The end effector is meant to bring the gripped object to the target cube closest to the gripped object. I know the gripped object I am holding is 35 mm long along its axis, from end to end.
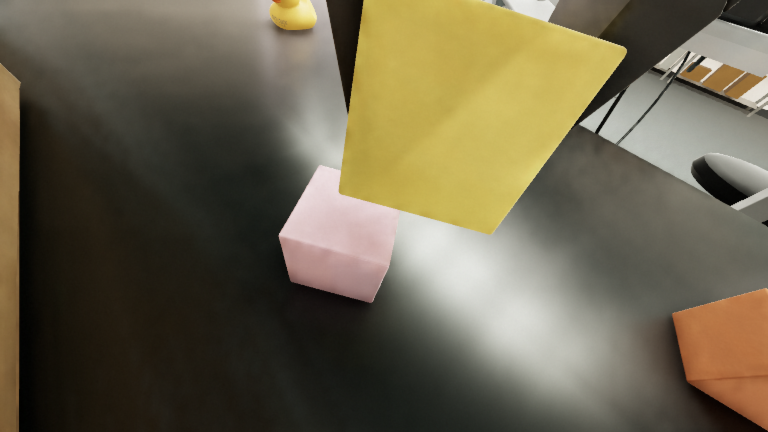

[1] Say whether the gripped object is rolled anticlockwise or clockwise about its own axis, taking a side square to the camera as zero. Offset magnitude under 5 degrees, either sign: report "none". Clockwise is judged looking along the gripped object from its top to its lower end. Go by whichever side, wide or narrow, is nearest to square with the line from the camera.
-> anticlockwise

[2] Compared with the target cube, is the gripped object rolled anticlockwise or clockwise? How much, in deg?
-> anticlockwise, 1 degree

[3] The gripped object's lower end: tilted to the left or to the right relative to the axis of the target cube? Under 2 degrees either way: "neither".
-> neither

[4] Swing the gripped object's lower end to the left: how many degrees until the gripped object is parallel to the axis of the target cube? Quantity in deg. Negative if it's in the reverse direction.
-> -1

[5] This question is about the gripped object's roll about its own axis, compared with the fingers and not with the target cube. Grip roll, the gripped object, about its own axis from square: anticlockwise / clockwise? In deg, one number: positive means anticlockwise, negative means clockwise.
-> 2

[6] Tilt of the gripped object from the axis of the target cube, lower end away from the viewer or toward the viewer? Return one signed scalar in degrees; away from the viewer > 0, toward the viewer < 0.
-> -11

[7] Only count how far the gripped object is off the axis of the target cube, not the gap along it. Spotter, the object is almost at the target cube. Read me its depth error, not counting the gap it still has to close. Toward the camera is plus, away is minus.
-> +2 mm

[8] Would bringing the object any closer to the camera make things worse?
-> Yes

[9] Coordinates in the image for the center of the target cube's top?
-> (349, 208)

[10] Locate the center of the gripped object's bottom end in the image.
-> (417, 176)

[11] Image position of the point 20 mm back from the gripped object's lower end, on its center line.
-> (446, 99)

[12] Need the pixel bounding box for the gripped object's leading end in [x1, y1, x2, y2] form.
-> [336, 135, 492, 237]

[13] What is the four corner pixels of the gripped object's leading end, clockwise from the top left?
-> (366, 135), (469, 164), (492, 237), (336, 195)

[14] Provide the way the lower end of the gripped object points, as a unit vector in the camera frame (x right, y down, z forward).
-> [-0.23, 0.74, 0.64]

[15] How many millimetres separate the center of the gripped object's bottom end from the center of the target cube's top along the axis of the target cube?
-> 22 mm

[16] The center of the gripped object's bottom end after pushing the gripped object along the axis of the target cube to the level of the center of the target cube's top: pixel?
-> (398, 224)
